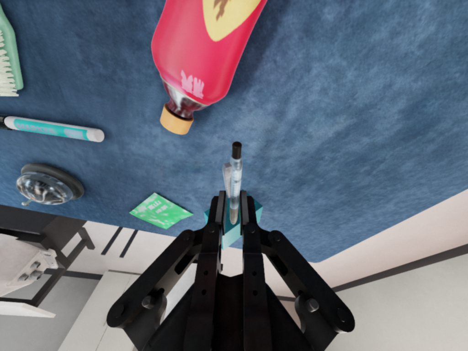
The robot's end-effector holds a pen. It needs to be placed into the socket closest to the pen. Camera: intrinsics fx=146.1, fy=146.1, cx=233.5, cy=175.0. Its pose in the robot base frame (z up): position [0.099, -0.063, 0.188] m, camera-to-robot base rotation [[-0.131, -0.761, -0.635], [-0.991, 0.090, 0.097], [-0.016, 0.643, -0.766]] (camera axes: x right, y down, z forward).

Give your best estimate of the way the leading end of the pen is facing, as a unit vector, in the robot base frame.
[-0.97, 0.15, -0.21]

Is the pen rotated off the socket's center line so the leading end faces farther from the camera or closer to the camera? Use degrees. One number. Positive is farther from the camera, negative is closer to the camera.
+11.9

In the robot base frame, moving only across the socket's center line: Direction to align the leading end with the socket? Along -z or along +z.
-z

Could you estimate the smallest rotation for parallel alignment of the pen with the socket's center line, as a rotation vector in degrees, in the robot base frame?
[2, 12, 1]

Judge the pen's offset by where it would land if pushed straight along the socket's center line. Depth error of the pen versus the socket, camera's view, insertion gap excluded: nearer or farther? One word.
nearer

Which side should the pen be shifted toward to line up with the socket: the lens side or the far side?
the far side
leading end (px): [233, 223]
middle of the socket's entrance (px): [233, 218]
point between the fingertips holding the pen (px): [232, 201]
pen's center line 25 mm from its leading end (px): [233, 216]
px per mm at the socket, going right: 0.7
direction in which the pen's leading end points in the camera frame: [-0.02, 0.62, 0.79]
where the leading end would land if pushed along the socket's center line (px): [233, 224]
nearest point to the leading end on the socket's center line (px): [233, 217]
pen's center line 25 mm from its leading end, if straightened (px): [233, 212]
